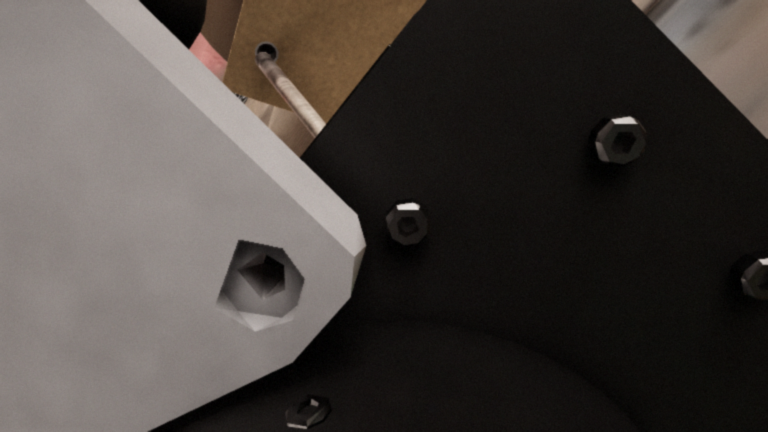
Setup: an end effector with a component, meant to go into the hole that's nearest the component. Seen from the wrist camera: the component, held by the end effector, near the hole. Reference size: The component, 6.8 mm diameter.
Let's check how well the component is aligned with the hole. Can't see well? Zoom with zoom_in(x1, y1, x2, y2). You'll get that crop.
zoom_in(230, 0, 330, 100)
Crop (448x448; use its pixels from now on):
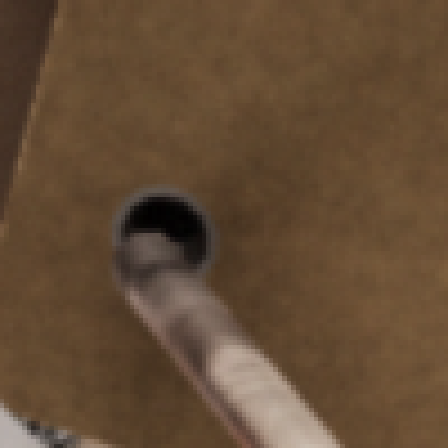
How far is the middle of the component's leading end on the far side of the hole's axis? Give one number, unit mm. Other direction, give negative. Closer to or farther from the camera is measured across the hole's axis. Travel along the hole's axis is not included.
2
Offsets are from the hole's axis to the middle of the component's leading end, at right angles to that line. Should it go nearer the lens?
Yes
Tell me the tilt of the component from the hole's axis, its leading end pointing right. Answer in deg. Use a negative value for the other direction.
-25
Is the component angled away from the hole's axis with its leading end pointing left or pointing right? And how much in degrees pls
Left, 25°
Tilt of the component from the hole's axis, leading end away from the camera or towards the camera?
Towards
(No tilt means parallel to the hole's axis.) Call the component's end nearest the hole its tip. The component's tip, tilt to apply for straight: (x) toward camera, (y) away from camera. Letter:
y
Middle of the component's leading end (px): [144, 265]
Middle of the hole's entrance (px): [165, 238]
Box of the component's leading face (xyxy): [111, 233, 177, 297]
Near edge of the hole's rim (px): [169, 196]
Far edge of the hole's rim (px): [160, 279]
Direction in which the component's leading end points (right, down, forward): [-0.53, -0.66, 0.53]
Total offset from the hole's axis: 3 mm
